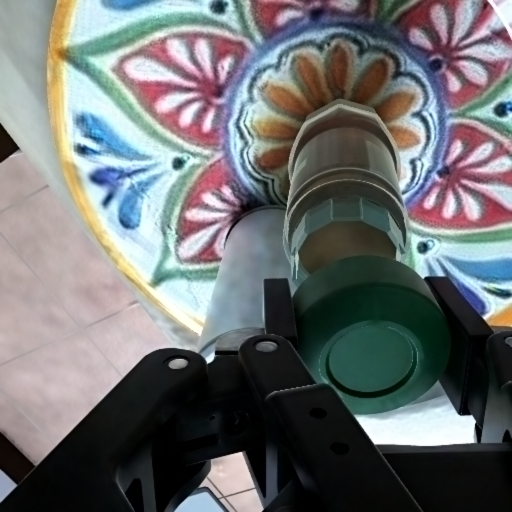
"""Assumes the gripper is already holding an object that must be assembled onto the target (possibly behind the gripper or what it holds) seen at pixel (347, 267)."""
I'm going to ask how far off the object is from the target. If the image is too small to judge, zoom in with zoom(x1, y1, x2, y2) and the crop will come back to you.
zoom(230, 190, 470, 430)
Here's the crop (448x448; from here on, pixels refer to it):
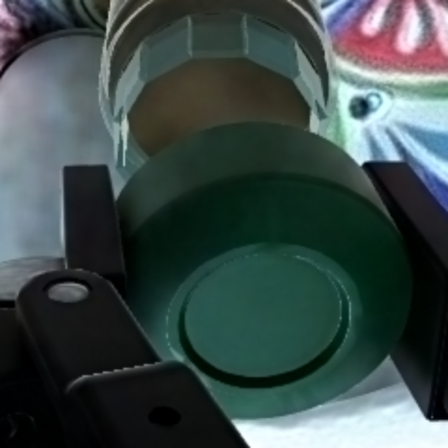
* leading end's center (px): (242, 241)
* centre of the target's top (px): (219, 145)
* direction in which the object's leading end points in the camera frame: [0.00, -0.48, 0.88]
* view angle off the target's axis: 31.7°
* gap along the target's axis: 21.3 mm
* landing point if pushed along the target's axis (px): (237, 162)

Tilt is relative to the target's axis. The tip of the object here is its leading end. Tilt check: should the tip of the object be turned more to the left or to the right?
right

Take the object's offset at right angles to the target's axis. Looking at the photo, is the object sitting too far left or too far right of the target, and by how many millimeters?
Too far right, 2.6 mm

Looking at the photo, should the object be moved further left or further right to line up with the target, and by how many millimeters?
Further left, 2.6 mm

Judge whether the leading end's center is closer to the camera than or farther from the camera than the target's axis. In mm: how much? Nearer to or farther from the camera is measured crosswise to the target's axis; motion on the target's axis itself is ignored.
3.4 mm farther

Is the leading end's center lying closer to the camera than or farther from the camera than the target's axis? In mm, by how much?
3.4 mm farther
